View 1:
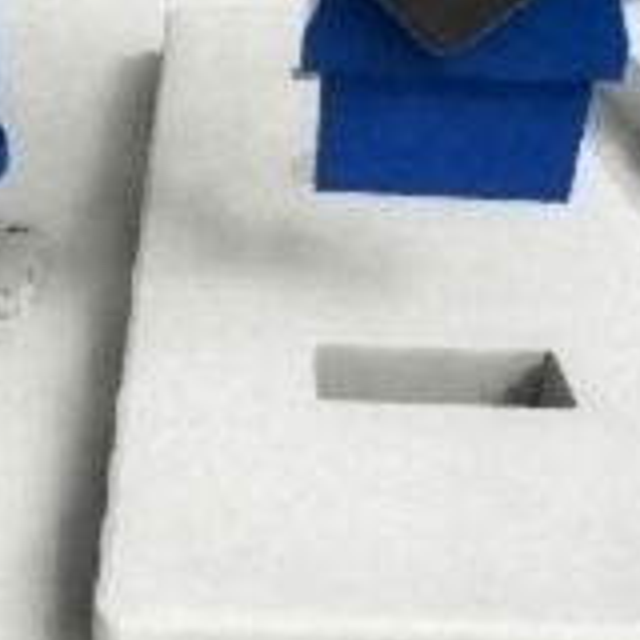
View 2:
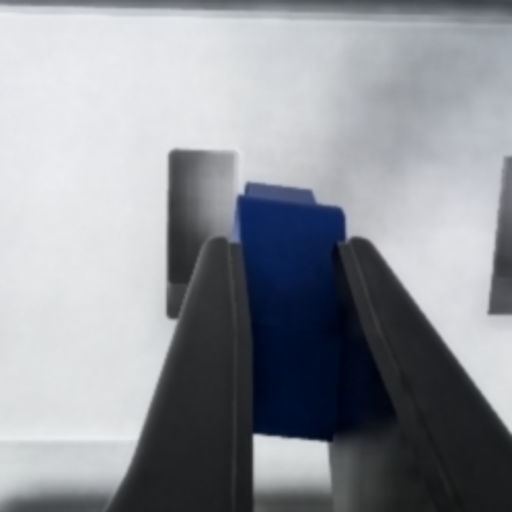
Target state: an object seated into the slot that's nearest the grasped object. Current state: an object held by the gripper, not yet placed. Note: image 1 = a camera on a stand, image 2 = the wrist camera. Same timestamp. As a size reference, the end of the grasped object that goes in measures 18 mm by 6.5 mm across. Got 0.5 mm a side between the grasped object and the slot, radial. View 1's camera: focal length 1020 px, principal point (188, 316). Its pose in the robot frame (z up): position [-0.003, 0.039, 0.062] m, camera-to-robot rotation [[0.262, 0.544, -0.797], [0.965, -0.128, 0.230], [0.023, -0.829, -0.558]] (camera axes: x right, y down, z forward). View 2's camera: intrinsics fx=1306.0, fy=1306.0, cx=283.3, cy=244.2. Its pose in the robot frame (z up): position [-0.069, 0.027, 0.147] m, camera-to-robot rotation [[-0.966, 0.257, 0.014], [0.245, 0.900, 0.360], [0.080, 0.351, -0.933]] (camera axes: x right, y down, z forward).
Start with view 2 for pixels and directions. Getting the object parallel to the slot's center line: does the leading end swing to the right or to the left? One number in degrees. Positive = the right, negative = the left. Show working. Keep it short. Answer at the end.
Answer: Leading end at (265, 273)
20 mm back along its center line: (281, 353)
If it were straight, that would be at (281, 362)
The difference has a component of 1.4 px to the right
At about 11.94 px/mm, that's 1.4 / 11.94 = 0.1 mm
Its tail end leans asin(0.1 / 20) = 0° that way
Final answer: 0
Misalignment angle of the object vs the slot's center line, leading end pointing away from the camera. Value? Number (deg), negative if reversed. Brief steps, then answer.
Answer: If it were straight, the object would be seen about 22° from end-on
It's seen about 20° from end-on
Its tail end leans 22 - 20 = 2° nearer to the camera, so its leading end points further from the camera
Final answer: 2
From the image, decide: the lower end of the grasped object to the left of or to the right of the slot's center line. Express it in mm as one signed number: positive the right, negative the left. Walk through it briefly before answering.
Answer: Leading end at (265, 273), slot at (202, 236)
Gap along the axis ≈ 13.8 mm
Pushed straight in, it lands at (256, 225)
Its miss has a component of 55.0 px to the right
Scale that way ≈ 9.27 px/mm
Offset = 55.0 / 9.27 = 5.9 mm
Final answer: 5.9
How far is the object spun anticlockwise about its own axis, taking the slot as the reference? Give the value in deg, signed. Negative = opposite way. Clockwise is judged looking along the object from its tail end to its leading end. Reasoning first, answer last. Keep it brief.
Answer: Across its leading end, its midline runs from (232, 269) to (297, 277)
Matched to the slot, that would run from (232, 273) to (298, 273)
So it's rolled about 7° clockwise
Final answer: -7
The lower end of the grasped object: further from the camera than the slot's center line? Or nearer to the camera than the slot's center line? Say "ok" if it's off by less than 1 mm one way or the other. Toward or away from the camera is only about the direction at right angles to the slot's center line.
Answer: ok
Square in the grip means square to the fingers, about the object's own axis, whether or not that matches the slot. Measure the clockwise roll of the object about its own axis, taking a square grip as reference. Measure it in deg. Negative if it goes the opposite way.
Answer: 7
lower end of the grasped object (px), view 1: (437, 177)
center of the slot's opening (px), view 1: (438, 372)
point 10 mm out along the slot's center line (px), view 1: (461, 262)
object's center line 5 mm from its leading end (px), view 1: (445, 114)
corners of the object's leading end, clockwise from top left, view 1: (317, 153), (555, 164), (569, 203), (314, 191)
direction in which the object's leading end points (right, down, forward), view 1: [0.02, 0.83, 0.56]
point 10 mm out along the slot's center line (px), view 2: (204, 270)
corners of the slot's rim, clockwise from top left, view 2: (168, 148), (240, 149), (235, 319), (166, 319)
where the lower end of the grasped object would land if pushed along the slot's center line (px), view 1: (410, 329)
